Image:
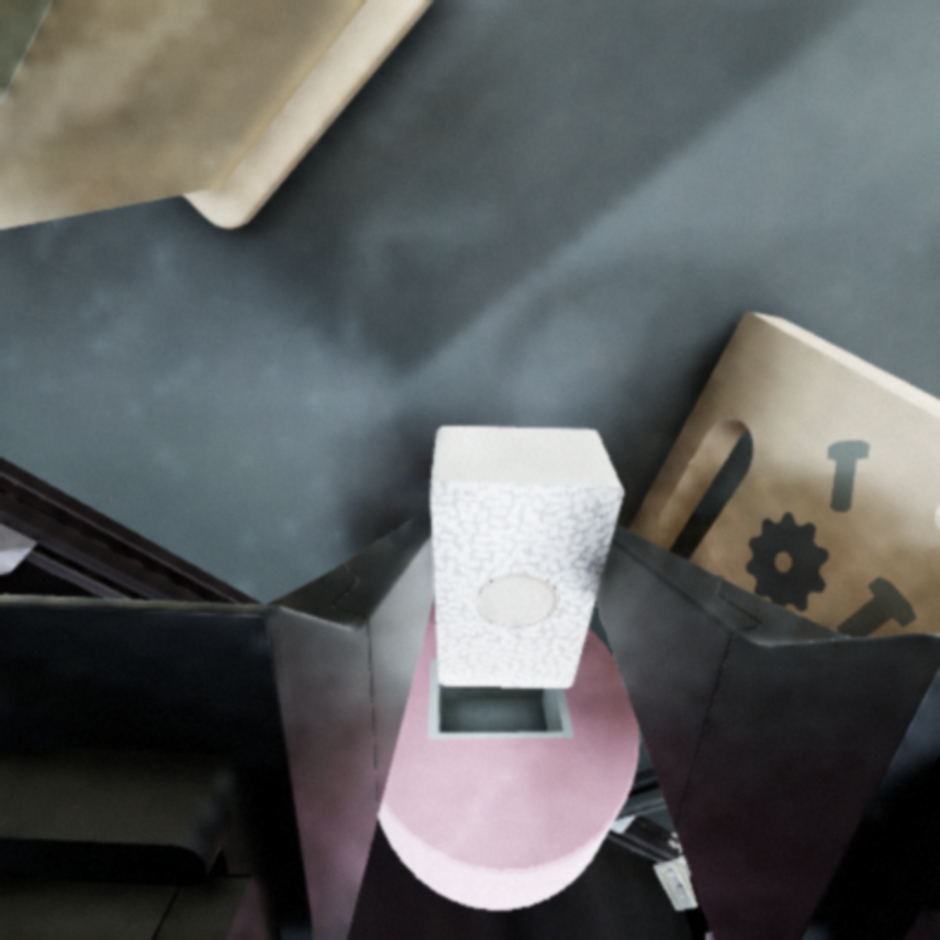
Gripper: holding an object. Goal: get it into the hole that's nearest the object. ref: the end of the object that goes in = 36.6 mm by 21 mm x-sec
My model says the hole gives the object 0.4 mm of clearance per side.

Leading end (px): (502, 652)
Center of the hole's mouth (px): (497, 695)
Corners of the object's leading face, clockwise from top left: (443, 620), (559, 623), (570, 689), (438, 686)
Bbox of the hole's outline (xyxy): [436, 663, 563, 733]
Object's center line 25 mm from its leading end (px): (508, 597)
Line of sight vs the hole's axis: 28°
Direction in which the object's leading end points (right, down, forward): [-0.02, 0.81, 0.58]
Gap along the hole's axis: 19.6 mm
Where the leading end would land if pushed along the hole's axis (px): (498, 688)
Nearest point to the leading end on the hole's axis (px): (501, 660)

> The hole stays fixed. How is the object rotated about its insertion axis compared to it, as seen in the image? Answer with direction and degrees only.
clockwise 2 degrees

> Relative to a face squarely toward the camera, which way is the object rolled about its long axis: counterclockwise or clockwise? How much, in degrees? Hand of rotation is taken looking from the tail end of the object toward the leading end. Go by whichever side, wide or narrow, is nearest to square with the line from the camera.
8° counterclockwise

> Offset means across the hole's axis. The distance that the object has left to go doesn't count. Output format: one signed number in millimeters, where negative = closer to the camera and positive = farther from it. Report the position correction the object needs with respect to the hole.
-2.3

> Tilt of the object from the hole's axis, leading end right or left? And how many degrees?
0°

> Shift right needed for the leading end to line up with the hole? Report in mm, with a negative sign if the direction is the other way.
-0.1
